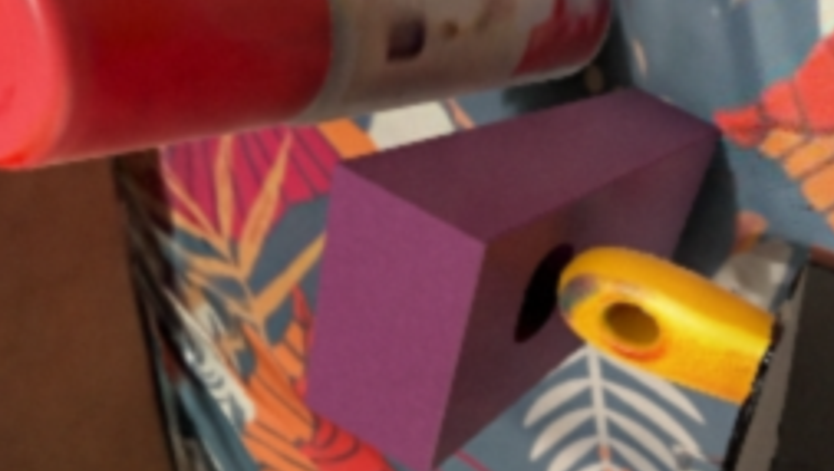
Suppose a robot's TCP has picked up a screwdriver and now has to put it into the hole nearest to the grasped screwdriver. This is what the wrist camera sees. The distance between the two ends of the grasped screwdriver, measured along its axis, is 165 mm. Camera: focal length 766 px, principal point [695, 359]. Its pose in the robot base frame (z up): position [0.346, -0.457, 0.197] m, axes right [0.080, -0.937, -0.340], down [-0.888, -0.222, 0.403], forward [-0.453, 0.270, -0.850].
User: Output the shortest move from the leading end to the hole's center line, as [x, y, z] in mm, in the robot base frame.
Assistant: [-5.1, 1.6, -0.4]

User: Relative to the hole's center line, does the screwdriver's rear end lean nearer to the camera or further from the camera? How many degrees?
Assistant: 0 degrees

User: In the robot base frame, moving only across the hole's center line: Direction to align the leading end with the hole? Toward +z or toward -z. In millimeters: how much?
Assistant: 0 mm

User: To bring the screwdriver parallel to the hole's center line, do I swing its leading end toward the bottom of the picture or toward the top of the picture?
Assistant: Up

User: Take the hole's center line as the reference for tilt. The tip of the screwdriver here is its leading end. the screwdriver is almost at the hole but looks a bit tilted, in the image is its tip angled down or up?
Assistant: its tip is angled down.

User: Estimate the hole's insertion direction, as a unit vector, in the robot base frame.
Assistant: [0.30, 0.95, 0.00]

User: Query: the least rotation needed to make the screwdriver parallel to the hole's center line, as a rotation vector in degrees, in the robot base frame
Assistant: [-3, 1, -4]

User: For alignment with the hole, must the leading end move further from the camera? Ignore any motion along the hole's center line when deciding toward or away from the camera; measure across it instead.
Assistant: Yes

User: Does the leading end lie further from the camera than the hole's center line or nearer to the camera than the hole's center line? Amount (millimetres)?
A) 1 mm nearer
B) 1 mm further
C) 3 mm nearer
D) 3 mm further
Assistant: C
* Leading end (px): [562, 275]
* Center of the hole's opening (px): [544, 293]
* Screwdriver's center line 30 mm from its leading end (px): [715, 342]
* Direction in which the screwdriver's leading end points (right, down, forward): [-0.91, -0.40, 0.12]
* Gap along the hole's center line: 2 mm
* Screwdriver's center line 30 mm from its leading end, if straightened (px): [708, 355]
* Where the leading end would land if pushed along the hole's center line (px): [550, 269]
